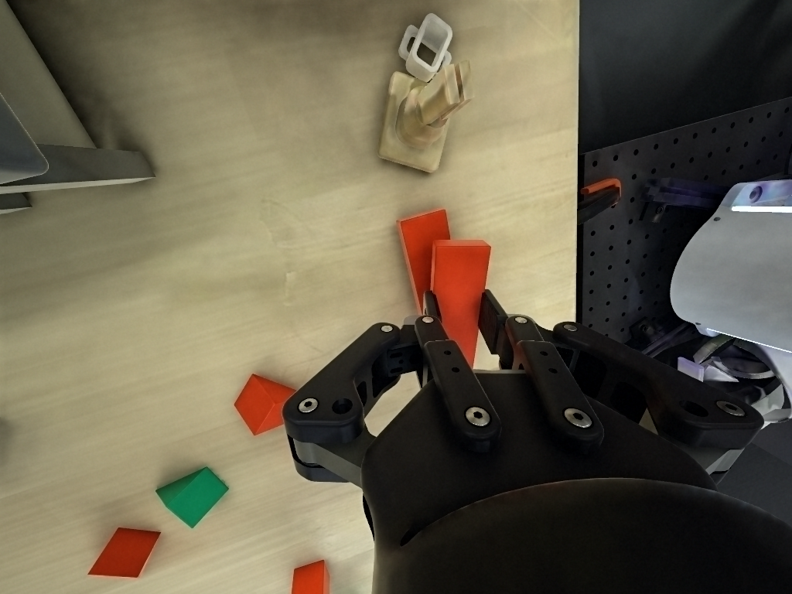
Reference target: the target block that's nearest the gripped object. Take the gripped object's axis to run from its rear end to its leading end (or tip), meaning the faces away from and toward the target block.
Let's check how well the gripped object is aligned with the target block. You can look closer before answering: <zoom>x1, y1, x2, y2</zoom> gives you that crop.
<zoom>310, 180, 570, 440</zoom>
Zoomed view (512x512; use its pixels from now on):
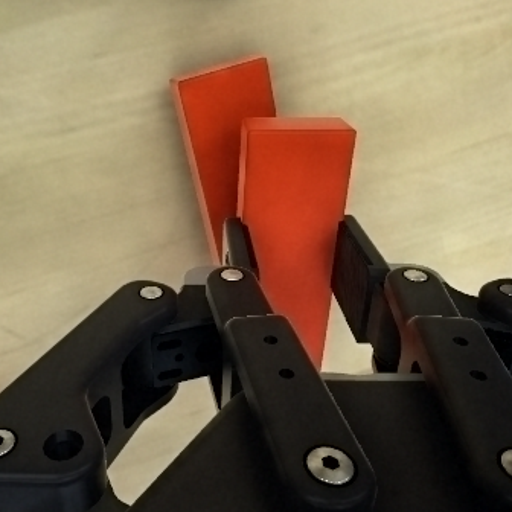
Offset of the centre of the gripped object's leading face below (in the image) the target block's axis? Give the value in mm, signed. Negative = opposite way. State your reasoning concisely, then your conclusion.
Leading end at [279, 250], target block at [250, 201]
Gap along the axis ≈ 12.2 mm
Pushed straight on, it lands at [265, 237]
Its miss has a component of 37.7 px down in the image
Scale that way ≈ 2.78 px/mm
Offset = 37.7 / 2.78 = 13.6 mm
=> +13.6
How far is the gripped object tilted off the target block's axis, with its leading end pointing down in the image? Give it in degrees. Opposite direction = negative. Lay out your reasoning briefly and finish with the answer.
Leading end at [279, 250]
10 mm back along its center line: [285, 265]
If it were straight, that would be at [291, 262]
The difference has a component of 3.3 px down in the image
At about 2.98 px/mm, that's 3.3 / 2.98 = 1.1 mm
Its rear end leans asin(1.1 / 10) = 6° that way, so its leading end points up in the image
=> -6
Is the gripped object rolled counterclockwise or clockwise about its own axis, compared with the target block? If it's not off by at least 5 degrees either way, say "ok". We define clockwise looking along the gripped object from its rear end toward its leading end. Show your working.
Across its leading end, its midline runs from [234, 250] to [324, 250]
Matched to the target block, that would run from [235, 259] to [324, 241]
So it's rolled about 13° clockwise
=> Clockwise
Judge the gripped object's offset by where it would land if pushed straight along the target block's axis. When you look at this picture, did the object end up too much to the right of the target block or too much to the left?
right
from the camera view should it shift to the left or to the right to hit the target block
to the left
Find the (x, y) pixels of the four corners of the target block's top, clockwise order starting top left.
[176, 81], [268, 54], [310, 299], [234, 325]
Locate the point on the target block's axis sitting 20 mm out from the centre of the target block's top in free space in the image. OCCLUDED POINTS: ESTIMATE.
[272, 219]
